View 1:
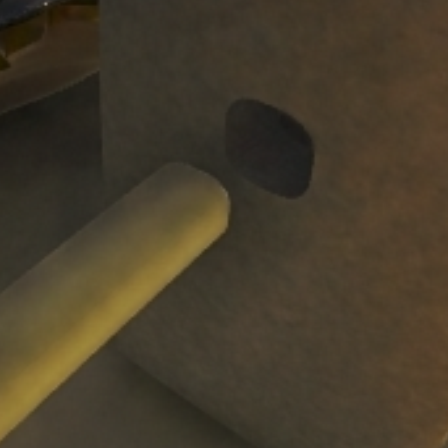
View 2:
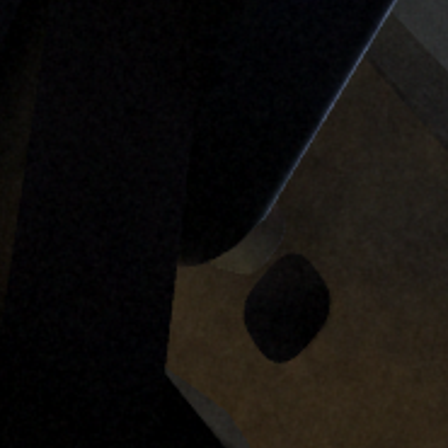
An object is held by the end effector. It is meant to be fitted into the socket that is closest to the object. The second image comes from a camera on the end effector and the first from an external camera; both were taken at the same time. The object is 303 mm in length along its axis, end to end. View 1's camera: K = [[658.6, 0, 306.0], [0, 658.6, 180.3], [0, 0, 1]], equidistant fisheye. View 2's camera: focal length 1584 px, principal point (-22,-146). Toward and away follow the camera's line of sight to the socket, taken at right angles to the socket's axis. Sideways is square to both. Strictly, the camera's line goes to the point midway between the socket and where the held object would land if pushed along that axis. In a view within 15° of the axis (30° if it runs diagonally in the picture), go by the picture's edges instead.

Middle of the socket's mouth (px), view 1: (266,149)
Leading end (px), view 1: (199,193)
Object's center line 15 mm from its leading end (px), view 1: (121,260)
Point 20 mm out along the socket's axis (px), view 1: (155,224)
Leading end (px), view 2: (258,234)
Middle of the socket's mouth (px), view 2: (285,307)
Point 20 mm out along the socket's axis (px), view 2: (187,277)
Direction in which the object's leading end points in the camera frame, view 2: [0.79, 0.34, 0.51]
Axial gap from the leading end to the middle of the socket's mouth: 6.0 mm
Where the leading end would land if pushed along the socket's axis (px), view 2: (286,243)
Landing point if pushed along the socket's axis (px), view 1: (228,173)
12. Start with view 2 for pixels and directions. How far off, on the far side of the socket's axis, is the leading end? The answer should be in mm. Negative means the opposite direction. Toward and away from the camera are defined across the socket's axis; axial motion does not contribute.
2.7
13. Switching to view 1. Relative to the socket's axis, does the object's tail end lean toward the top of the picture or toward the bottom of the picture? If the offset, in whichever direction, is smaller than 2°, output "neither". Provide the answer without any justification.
Down
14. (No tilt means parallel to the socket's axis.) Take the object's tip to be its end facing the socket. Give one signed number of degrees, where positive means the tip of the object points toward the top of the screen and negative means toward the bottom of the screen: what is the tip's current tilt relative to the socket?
5
